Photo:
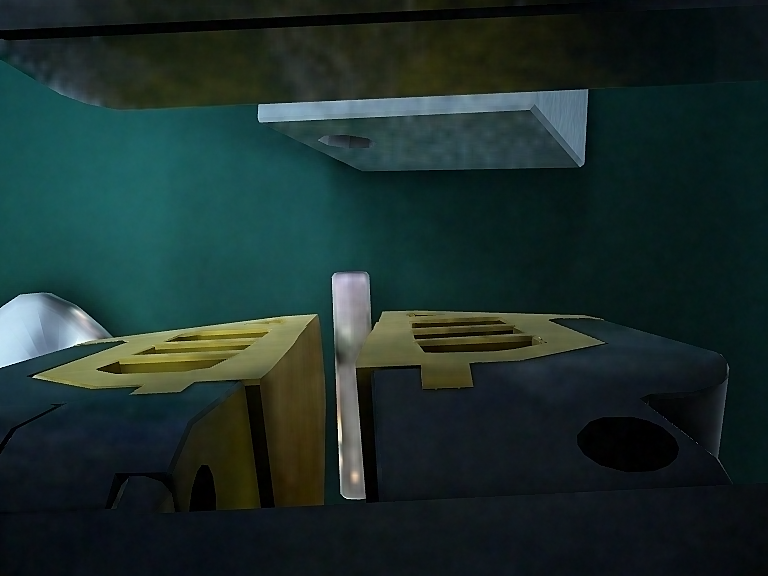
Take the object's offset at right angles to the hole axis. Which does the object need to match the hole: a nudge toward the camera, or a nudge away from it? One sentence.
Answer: It needs a nudge toward the camera.
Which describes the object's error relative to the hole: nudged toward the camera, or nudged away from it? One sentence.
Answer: It's nudged away from the camera.
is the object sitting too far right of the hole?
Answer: yes
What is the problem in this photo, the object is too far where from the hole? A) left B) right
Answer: B
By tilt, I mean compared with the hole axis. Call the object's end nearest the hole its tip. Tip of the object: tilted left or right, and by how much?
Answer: Left by 6.1°
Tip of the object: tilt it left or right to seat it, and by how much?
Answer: Right by 6.1°
